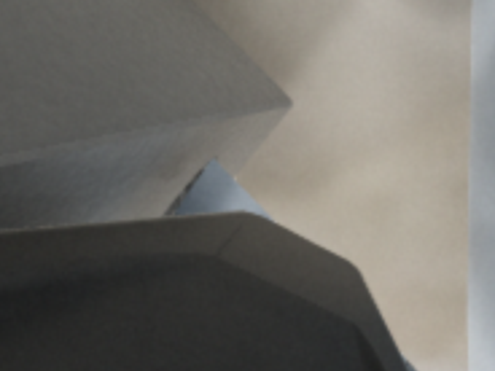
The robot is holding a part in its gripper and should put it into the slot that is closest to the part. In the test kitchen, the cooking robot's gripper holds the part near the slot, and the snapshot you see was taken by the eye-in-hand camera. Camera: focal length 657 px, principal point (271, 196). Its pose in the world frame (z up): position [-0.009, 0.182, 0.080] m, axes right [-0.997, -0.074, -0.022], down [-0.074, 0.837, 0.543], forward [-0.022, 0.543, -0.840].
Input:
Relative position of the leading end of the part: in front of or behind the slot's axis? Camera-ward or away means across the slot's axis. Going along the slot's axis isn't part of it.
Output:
in front
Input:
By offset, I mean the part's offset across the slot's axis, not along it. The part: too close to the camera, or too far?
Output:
Too close
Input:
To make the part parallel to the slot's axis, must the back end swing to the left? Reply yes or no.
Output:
no
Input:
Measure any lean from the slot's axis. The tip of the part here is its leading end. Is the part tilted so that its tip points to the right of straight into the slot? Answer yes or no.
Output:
yes
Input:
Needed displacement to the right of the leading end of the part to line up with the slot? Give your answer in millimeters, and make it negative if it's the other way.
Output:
0.5
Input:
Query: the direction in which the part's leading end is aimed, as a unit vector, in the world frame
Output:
[0.68, -0.40, -0.62]
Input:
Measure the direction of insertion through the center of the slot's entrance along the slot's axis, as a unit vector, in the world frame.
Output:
[0.72, -0.45, -0.52]
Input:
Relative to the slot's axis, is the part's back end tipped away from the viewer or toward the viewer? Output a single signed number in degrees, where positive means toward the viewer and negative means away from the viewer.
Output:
6
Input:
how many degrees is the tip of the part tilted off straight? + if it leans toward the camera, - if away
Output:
-6°
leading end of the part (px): (161, 225)
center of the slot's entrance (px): (163, 219)
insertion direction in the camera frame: [-0.68, -0.71, 0.18]
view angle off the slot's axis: 75°
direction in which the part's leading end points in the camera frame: [-0.63, -0.72, 0.29]
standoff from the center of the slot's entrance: 2.5 mm
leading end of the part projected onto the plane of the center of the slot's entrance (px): (144, 206)
